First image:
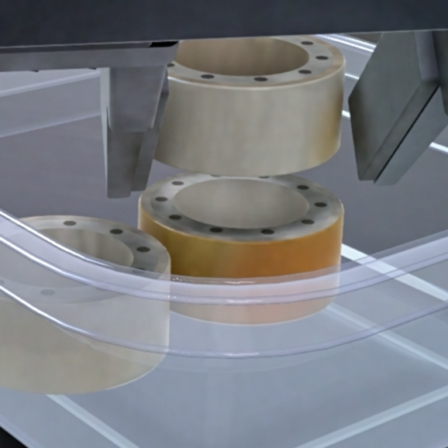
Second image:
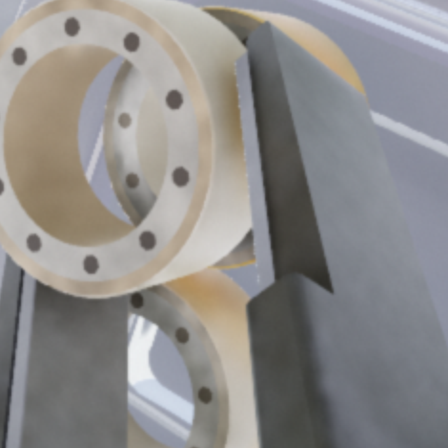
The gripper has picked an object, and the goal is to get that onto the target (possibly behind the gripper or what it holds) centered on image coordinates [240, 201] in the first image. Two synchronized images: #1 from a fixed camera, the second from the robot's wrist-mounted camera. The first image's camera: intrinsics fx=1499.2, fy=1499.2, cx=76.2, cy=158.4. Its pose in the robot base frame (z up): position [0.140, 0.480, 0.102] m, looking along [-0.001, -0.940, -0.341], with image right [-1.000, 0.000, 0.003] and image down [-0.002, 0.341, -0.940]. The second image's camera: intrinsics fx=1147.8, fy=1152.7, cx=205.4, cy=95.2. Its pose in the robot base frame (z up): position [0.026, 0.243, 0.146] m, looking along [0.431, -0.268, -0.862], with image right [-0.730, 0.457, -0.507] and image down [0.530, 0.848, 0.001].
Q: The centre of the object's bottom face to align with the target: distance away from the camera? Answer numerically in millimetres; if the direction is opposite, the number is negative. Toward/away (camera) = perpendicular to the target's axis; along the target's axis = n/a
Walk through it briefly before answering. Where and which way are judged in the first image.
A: The first image: leading end at (235, 139), target at (240, 201)
The second image: leading end at (153, 138), target at (207, 137)
Let g be the gap along the axis, d the offset away from the first image's camera, and s the offset to the right in the first image
s ≈ -1.5 mm
In the first image it looks 12.3 mm out along the axis: 0.93 g + 0.37 d = 12.3
In the second image it looks -0.4 mm across the axis (down is positive): -0.93 d - 0.36 s = -0.4
Solving: g = 12.8 mm, d = 1.0 mm
Answer: -1.0
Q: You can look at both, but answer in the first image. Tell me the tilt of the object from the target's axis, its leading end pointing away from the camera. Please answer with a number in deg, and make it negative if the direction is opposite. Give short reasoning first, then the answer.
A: Leading end at (235, 139)
10 mm back along its center line: (237, 92)
If it were straight, that would be at (237, 91)
The difference has a component of 0.4 px nearer to the camera
At about 1.51 px/mm, that's 0.4 / 1.51 = 0.3 mm
Its tail end leans asin(0.3 / 10) = 2° that way, so its leading end points further from the camera
Answer: 2
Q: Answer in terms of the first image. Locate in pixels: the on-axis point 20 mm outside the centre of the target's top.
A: (244, 107)
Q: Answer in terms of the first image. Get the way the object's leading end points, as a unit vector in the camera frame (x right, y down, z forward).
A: [0.00, 0.93, 0.36]
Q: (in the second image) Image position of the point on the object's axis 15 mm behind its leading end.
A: (93, 144)
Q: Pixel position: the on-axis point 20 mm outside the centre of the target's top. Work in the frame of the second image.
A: (135, 142)
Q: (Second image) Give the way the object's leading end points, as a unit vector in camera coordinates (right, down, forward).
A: [0.50, -0.02, 0.87]
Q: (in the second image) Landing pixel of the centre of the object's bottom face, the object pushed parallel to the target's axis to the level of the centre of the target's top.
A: (197, 135)
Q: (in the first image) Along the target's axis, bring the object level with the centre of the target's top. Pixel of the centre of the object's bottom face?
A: (233, 199)
